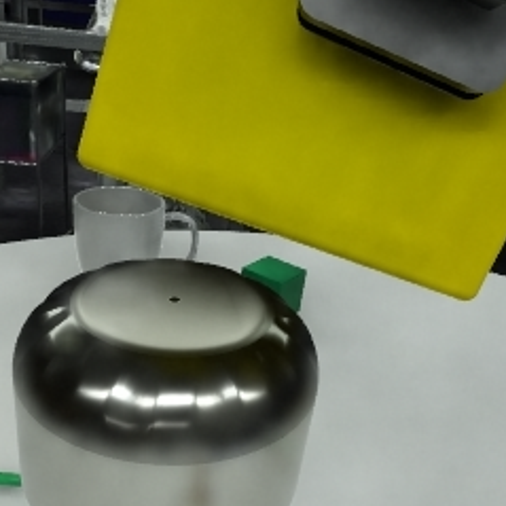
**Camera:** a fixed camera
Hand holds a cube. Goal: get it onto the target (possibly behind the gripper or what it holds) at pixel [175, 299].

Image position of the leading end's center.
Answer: (272, 203)

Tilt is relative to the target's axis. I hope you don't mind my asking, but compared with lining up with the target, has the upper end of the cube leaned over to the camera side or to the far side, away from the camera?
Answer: Far side

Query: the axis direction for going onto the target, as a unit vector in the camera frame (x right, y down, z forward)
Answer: [-0.11, 0.88, 0.46]

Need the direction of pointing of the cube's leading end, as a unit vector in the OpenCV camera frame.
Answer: [-0.33, 0.89, 0.31]

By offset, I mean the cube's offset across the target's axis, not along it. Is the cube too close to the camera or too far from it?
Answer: Too far

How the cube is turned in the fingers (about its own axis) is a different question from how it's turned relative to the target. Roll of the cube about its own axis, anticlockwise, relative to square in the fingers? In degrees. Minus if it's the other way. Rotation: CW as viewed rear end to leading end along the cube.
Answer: 2

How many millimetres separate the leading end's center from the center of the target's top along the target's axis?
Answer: 10.1 mm

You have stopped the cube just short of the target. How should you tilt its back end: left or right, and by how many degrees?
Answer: Left, 13°

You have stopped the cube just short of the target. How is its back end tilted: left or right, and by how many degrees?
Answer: Right, 13°

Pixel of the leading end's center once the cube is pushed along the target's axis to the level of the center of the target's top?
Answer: (263, 262)

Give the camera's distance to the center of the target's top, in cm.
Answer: 8.0 cm

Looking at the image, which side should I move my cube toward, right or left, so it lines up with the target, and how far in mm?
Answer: Left, 12.4 mm

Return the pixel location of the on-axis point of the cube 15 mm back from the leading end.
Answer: (308, 106)

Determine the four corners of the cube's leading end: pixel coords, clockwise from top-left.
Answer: (70, 164), (148, 139), (385, 224), (475, 308)

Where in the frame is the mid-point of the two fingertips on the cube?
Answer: (350, 90)
